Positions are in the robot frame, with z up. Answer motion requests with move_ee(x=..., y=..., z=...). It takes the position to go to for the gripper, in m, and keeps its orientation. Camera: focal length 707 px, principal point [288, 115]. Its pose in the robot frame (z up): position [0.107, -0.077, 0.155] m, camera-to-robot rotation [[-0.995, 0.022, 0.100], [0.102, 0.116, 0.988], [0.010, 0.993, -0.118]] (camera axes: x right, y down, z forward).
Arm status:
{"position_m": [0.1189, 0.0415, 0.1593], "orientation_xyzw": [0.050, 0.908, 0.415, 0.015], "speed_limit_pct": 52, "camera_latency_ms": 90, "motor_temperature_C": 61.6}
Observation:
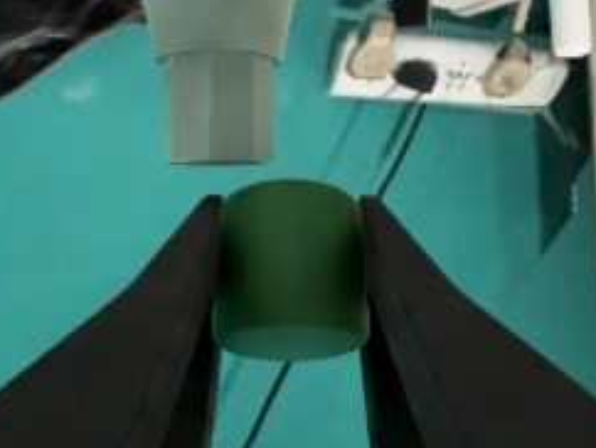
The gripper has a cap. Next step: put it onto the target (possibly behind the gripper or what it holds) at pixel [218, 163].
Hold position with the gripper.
move_ee(x=0.1189, y=0.0415, z=0.1593)
